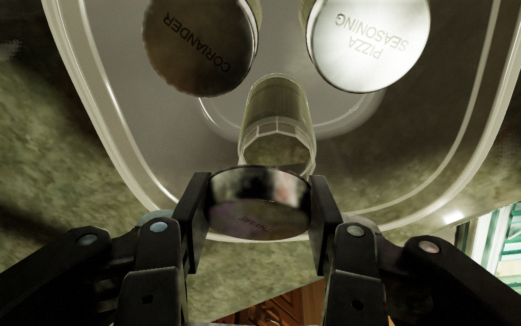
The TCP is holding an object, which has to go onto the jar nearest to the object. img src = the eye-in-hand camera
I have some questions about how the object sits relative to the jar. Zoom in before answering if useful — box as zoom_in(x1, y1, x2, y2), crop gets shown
zoom_in(170, 80, 340, 250)
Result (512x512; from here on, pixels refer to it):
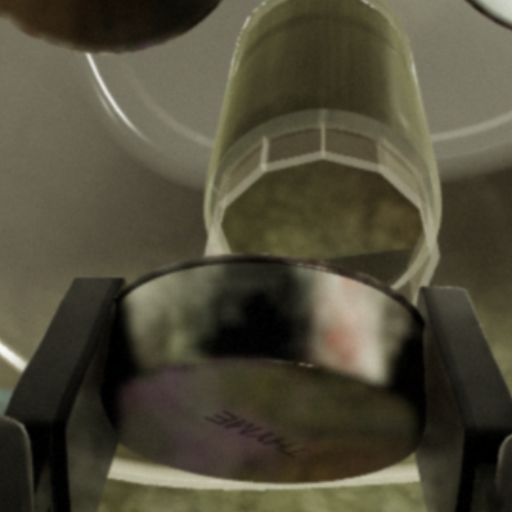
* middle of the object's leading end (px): (267, 337)
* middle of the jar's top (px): (321, 256)
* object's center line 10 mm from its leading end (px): (262, 403)
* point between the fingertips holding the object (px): (264, 337)
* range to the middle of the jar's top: 14.7 cm
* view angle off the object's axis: 62.9 degrees
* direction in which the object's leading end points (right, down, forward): [0.06, -0.84, 0.54]
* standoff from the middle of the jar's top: 23 mm
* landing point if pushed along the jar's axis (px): (274, 249)

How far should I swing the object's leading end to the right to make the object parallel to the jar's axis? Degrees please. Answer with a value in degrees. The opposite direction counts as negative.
-0.5

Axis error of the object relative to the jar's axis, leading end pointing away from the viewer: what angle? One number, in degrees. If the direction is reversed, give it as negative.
-24.2

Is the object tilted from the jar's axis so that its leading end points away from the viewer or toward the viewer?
toward
